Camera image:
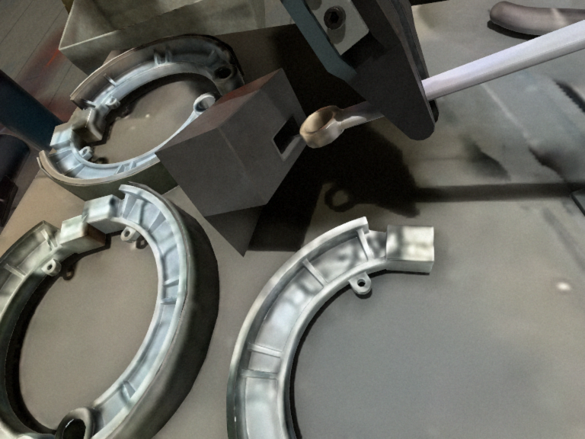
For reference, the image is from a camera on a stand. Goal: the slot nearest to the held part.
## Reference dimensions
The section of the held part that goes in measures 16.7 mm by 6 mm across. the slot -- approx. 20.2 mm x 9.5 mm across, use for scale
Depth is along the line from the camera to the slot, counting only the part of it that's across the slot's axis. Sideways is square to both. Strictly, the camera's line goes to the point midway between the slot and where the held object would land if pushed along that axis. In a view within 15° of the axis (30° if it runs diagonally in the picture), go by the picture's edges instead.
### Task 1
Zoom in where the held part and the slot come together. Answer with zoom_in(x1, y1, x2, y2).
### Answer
zoom_in(220, 0, 490, 270)
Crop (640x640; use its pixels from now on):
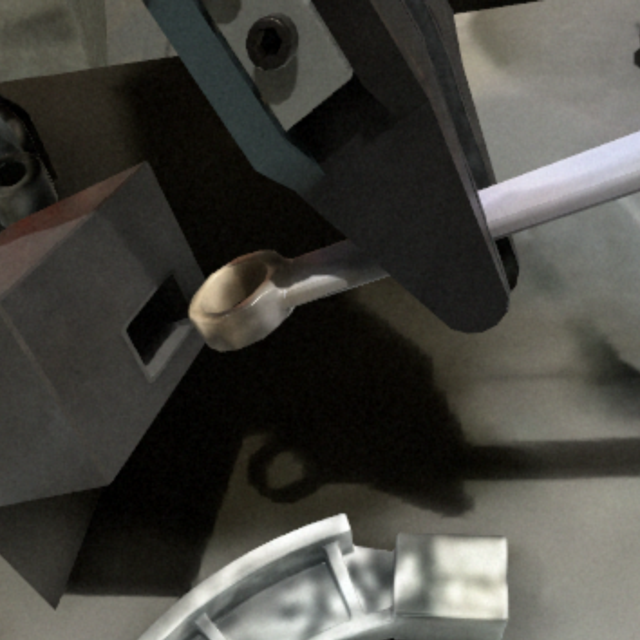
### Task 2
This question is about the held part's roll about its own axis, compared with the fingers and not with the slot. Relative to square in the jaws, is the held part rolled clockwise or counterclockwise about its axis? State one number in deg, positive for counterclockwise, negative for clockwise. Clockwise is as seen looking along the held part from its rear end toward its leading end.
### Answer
17
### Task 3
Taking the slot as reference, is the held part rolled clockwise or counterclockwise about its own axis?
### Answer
counterclockwise
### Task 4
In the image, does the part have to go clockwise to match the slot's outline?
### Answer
Yes.
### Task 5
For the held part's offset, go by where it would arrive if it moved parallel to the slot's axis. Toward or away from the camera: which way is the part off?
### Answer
Toward the camera
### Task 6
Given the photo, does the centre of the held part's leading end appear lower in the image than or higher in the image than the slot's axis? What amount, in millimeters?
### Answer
lower, 0.5 mm
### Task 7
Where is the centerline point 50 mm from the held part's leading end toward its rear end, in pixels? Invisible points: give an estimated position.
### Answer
(528, 198)
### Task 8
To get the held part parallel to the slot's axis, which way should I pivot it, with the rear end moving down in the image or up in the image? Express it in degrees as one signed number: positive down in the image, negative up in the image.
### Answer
1
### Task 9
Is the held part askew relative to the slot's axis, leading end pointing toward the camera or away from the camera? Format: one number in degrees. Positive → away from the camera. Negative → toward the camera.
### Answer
1
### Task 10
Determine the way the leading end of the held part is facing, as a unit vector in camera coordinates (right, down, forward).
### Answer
[-0.80, 0.14, 0.58]
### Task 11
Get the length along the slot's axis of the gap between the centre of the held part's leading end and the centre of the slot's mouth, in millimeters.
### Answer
8.7 mm
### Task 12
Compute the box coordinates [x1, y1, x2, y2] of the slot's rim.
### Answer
[124, 271, 195, 379]
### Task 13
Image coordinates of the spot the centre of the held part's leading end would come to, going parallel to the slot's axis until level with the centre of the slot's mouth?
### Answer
(155, 329)
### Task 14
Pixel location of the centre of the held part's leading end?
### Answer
(199, 315)
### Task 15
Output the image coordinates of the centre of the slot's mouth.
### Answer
(162, 323)
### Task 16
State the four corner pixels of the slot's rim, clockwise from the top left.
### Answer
(171, 271), (195, 319), (152, 379), (124, 329)
